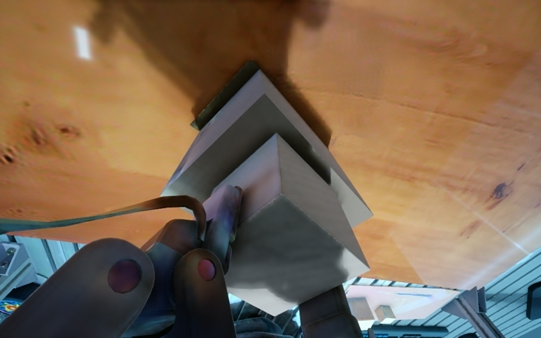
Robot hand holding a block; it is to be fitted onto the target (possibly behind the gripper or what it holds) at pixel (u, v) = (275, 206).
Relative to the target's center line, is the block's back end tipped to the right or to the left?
left

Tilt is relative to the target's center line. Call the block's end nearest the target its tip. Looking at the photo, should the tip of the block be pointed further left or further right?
It should be pointed further left.

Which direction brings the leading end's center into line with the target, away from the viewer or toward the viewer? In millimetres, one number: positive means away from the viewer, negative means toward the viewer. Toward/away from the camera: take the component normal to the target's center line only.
+19.4

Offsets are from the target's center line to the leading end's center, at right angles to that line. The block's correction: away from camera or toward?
Away from the camera.

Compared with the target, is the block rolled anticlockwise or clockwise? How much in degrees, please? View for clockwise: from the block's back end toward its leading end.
anticlockwise, 1 deg

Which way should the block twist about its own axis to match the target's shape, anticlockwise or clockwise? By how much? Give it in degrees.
clockwise, 1 deg

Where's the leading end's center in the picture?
(274, 189)

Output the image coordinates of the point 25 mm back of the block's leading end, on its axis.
(275, 215)

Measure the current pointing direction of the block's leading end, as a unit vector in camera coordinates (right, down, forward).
[-0.01, -0.51, 0.86]

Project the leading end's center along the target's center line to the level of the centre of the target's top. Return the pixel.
(273, 185)
